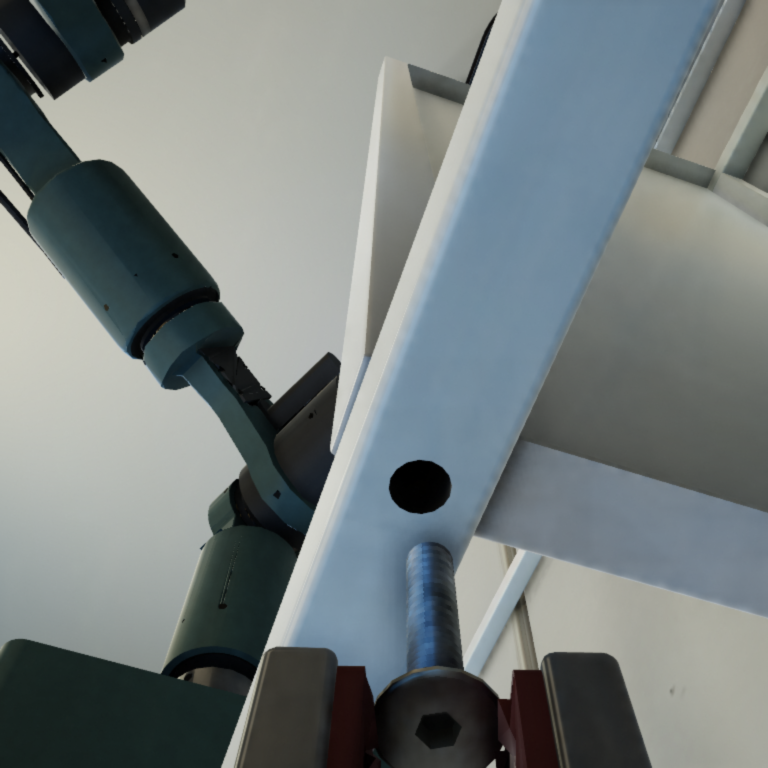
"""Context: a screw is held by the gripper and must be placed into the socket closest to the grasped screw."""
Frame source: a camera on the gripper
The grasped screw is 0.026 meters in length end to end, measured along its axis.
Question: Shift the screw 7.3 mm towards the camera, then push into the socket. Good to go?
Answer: No. Swing the screw's rear end 7 degrees away from the camera, pivoting on its leading end. Then make that move, and slide it straight in.

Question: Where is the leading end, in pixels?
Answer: (429, 559)

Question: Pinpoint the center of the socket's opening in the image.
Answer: (420, 487)

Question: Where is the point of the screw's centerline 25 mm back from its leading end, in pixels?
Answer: (437, 723)

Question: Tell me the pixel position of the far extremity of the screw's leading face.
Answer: (430, 580)

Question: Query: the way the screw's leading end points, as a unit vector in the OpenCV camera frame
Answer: [0.02, -0.31, 0.95]

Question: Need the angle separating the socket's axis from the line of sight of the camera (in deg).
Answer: 31 degrees

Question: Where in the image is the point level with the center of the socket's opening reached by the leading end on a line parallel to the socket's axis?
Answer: (428, 546)

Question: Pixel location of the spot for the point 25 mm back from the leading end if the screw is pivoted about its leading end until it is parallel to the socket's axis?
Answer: (442, 752)

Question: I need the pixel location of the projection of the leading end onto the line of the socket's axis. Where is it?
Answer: (421, 499)
